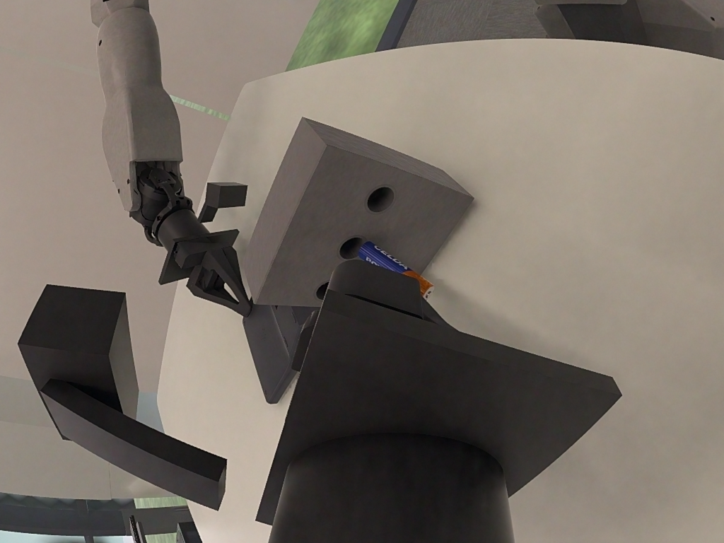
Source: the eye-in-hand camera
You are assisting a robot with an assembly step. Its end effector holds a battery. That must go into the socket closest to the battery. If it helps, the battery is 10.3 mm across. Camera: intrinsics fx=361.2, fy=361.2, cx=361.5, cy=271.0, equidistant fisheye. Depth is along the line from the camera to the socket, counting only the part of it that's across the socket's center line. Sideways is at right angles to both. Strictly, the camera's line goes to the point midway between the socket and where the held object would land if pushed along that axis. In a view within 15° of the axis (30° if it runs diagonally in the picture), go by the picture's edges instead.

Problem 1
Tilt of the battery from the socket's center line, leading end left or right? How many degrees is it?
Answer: left, 18.0 deg
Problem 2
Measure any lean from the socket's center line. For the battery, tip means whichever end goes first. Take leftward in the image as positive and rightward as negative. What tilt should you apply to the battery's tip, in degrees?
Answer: -18.0°
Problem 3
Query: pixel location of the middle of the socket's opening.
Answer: (352, 248)
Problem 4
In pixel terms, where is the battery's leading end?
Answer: (364, 249)
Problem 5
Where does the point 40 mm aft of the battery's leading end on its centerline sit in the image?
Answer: (422, 290)
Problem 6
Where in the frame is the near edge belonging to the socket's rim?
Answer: (347, 240)
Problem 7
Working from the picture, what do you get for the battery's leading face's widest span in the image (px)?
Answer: 19 px
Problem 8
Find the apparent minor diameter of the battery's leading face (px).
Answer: 10 px
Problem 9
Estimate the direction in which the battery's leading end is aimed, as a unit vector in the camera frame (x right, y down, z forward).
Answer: [-0.69, -0.52, 0.51]
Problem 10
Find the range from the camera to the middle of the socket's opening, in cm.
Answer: 19.1 cm
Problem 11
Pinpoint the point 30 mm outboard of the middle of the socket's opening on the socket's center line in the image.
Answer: (377, 287)
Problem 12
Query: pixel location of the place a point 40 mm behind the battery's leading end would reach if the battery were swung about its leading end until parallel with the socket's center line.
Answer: (400, 303)
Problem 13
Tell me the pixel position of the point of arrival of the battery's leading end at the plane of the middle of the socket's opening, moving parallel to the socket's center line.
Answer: (362, 245)
